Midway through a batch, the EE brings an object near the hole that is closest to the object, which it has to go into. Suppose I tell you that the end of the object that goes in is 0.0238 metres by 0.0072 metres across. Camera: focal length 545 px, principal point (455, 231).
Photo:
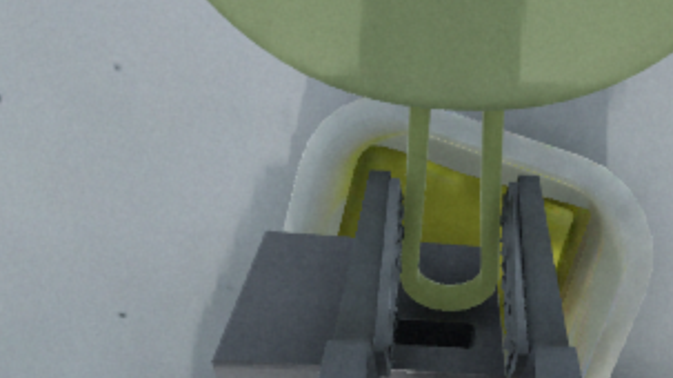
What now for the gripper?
Swing the object's back end 4.3° right and 4.9° towards the camera, pivoting on its leading end. Move the object 4.7 mm left and 8.6 mm towards the camera. Then guide it straight in.
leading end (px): (448, 304)
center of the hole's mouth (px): (425, 333)
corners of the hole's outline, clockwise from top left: (376, 317), (475, 323), (476, 348), (373, 342)
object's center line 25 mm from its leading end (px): (451, 220)
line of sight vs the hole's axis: 40.4°
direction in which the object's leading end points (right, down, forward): [-0.04, 0.83, 0.56]
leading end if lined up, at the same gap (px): (426, 328)
